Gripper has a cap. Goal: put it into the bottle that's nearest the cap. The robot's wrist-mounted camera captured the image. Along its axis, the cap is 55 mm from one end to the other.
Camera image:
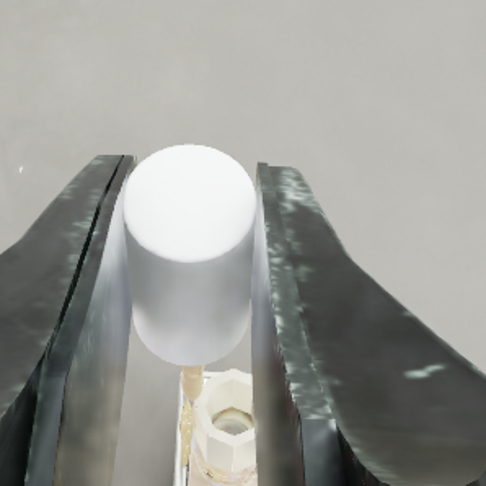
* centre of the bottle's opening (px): (233, 407)
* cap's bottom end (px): (192, 392)
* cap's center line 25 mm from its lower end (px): (191, 317)
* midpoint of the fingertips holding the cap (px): (192, 145)
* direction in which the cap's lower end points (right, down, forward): [0.01, 0.63, 0.78]
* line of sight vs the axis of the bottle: 15 degrees
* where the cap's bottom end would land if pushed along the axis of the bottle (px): (192, 394)
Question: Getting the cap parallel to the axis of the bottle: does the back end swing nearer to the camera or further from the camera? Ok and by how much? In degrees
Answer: 6 degrees nearer
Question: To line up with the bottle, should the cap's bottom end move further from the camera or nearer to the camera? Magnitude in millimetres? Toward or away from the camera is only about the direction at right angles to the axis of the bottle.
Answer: 1.6 mm nearer
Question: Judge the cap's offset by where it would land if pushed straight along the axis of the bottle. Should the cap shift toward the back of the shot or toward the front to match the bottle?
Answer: Toward the front
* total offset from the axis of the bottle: 6.2 mm
